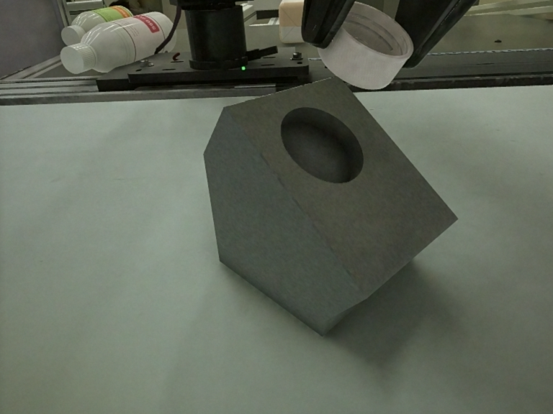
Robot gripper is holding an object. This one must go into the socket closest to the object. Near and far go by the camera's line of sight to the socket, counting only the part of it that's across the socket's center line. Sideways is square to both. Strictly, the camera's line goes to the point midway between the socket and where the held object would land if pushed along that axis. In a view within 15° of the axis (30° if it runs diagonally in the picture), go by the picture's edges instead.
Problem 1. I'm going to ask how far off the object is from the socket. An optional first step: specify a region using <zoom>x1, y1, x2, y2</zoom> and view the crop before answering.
<zoom>190, 0, 470, 280</zoom>
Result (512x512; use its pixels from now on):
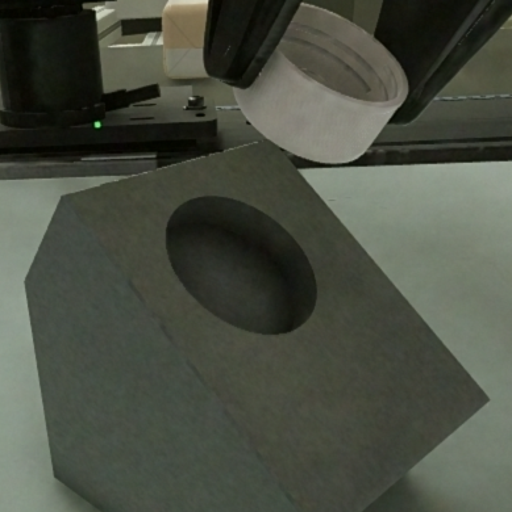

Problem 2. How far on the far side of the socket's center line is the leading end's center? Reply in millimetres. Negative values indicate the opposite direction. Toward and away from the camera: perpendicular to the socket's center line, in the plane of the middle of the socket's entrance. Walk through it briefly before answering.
Leading end at (298, 115), socket at (243, 262)
Gap along the axis ≈ 18.9 mm
Pushed straight in, it lands at (250, 183)
Its miss has a component of 66.6 px to the far side
Scale that way ≈ 3.02 px/mm
Offset = 66.6 / 3.02 = 22.1 mm
=> +22.1

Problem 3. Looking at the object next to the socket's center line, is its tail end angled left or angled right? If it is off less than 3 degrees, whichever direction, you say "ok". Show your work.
Leading end at (298, 115)
10 mm back along its center line: (324, 70)
If it were straight, that would be at (328, 74)
The difference has a component of 4.7 px left
At about 5.43 px/mm, that's 4.7 / 5.43 = 0.9 mm
Its tail end leans asin(0.9 / 10) = 5° that way, so its leading end points right
=> Left

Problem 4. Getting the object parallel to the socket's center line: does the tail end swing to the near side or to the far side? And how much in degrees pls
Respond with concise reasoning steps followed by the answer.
Leading end at (298, 115)
10 mm back along its center line: (324, 70)
If it were straight, that would be at (328, 74)
The difference has a component of 0.6 px to the far side
At about 2.6 px/mm, that's 0.6 / 2.6 = 0.2 mm
Its tail end leans asin(0.2 / 10) = 1° that way, so its leading end points to the near side
=> 1 degree to the near side
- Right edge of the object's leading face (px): (361, 156)
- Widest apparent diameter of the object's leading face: 149 px
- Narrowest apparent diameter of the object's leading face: 74 px
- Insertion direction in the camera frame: [-0.40, 0.49, 0.78]
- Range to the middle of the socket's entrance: 14.7 cm
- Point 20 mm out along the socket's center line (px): (299, 192)
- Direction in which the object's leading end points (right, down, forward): [-0.34, 0.55, 0.76]
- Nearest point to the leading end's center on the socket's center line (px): (296, 196)
